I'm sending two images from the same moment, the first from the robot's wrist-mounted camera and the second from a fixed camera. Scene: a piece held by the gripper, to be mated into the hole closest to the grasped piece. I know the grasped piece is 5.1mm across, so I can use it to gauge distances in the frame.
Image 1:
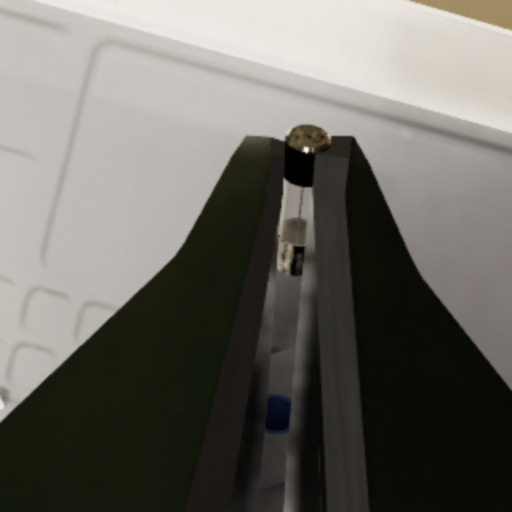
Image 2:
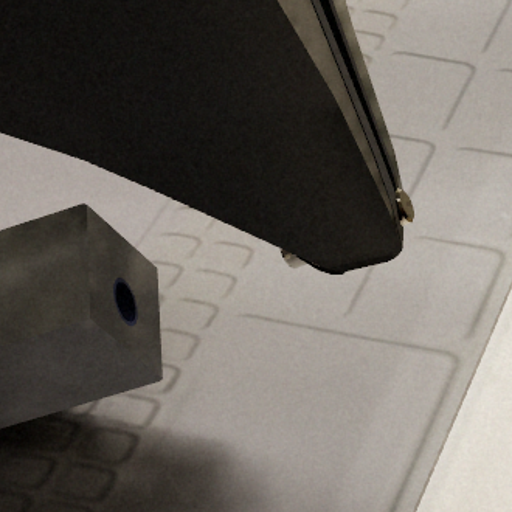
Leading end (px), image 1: x=294, y=263
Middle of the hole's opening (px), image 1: x=275, y=413
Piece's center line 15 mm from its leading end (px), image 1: x=305, y=167
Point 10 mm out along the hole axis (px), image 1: x=280, y=360
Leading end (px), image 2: x=287, y=252
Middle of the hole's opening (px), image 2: x=125, y=301
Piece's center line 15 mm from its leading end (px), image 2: x=379, y=215
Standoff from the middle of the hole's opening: 26 mm
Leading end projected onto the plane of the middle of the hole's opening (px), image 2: x=125, y=302
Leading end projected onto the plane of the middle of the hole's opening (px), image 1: x=277, y=414
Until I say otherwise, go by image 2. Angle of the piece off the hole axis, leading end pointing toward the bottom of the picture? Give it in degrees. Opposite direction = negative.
4
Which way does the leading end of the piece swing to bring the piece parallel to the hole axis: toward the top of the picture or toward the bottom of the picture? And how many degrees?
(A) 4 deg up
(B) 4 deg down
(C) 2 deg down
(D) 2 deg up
A
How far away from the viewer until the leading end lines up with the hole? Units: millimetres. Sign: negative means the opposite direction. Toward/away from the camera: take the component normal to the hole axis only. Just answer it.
0
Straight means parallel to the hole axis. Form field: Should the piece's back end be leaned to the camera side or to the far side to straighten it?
The back end should be leaned 2° to the far side.
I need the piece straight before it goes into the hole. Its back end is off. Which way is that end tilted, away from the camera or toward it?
Toward the camera.
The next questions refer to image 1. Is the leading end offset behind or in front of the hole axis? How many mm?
0 mm
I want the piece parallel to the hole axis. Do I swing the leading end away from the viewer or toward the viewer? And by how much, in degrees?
Toward, 5 deg
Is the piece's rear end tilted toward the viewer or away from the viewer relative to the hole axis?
Toward
